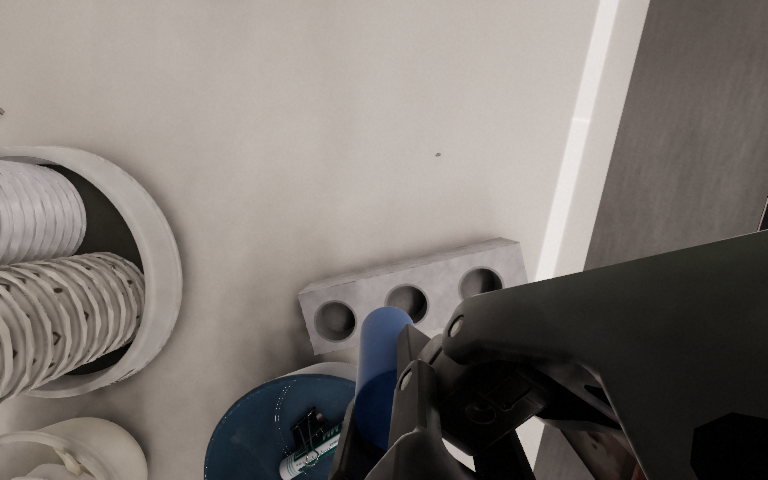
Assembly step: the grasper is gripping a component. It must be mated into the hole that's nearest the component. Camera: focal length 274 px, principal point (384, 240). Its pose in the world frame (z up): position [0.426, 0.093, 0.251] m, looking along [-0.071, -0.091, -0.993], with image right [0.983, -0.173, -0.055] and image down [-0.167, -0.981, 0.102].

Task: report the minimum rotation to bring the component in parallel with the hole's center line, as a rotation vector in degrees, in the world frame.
[-1, -6, 0]

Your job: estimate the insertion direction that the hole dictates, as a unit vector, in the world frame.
[0.00, 0.00, -1.00]

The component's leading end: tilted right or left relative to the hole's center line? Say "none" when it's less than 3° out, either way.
left

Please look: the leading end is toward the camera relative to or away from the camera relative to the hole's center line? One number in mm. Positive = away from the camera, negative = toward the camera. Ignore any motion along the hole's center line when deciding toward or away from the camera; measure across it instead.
-7.7

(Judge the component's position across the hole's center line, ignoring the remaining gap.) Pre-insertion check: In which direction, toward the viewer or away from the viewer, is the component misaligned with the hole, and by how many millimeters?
Toward the viewer, 7.7 mm

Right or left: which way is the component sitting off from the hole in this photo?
left

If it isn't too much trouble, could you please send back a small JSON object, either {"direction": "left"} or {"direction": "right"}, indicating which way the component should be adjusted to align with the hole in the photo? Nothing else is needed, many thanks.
{"direction": "right"}

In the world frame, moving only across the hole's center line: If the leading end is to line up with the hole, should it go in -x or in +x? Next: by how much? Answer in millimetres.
+x, 10.7 mm

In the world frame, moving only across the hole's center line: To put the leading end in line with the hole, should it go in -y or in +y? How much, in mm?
-y, 9.7 mm
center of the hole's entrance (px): (406, 305)
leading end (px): (387, 332)
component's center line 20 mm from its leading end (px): (390, 350)
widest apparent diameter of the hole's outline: 41 px
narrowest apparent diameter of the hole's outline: 39 px
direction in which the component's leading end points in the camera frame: [-0.05, -0.10, 0.99]
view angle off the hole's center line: 19°
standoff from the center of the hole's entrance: 65.7 mm
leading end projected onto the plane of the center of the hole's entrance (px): (391, 295)
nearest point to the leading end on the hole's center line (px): (410, 346)
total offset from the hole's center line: 14.5 mm
